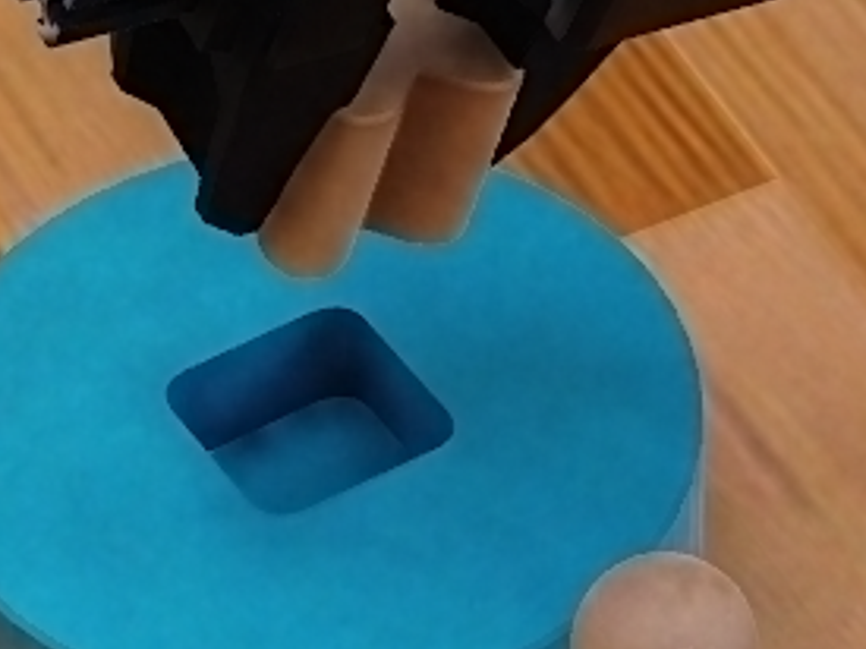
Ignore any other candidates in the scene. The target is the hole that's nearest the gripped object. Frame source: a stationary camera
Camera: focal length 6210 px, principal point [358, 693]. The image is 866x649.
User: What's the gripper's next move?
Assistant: Tilt the gripped object's top 17 deg left, pivoting on its lower end. Shift the gripped object 3.0 mm left and 2.1 mm to the far side. Then push it straight in.
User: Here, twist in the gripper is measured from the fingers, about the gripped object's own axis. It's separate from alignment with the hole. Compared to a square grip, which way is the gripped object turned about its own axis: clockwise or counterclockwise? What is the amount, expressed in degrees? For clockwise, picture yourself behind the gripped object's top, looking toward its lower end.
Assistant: Counterclockwise, 1 deg
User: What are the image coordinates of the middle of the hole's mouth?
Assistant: [308, 409]
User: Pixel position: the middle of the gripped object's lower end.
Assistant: [320, 180]
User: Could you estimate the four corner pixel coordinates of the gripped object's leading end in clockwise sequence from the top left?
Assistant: [163, 126], [351, 74], [478, 234], [288, 290]
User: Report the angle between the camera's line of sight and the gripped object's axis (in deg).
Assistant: 48 deg
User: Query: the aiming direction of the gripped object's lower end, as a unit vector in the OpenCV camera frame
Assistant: [-0.25, 0.64, 0.73]
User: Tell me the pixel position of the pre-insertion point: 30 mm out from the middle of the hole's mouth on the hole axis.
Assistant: [296, 224]
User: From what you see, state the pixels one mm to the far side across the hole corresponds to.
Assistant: 6.2
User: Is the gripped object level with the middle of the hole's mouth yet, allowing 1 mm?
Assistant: No
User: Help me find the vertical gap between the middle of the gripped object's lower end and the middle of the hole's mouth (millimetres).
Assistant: 38.5 mm
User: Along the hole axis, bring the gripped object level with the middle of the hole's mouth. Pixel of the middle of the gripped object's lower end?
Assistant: [335, 420]
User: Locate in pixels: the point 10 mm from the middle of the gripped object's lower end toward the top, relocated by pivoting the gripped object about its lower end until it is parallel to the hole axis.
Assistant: [316, 114]
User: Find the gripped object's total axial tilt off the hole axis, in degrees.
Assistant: 17 deg
